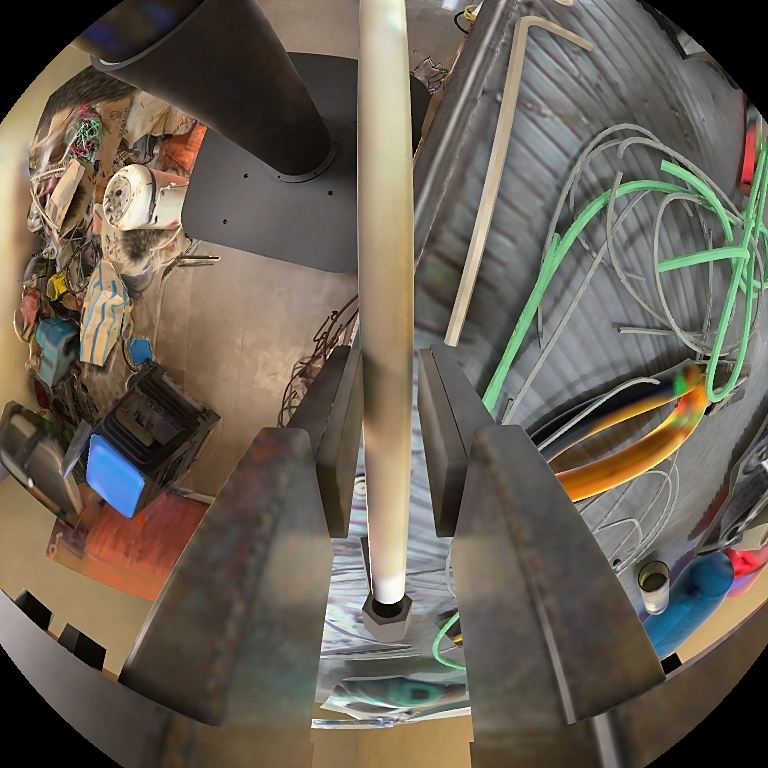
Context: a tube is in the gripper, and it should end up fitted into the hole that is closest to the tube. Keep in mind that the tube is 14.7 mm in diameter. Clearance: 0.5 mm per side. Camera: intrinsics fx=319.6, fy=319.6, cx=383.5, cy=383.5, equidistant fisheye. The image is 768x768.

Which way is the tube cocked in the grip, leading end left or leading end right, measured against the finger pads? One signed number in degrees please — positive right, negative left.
0
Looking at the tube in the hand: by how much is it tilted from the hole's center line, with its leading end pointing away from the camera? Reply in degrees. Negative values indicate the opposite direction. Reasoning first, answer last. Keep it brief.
If it were straight, the tube would be seen about 30° from end-on
It's seen about 34° from end-on
Its back end leans 34 - 30 = 4° farther from the camera, so its leading end points closer to the camera
=> -4
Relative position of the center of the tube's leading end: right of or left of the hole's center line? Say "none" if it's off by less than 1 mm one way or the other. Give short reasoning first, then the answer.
Leading end at [388, 591], hole at [387, 604]
Gap along the axis ≈ 16.6 mm
Pushed straight in, it lands at [388, 607]
Its miss has a component of 0.8 px right
Scale that way ≈ 2.03 px/mm
Offset = 0.8 / 2.03 = 0.4 mm
=> none
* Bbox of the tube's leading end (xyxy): [371, 579, 404, 604]
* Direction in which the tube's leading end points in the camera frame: [0.01, 0.95, 0.32]
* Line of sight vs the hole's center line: 27°
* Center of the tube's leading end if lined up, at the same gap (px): [387, 589]
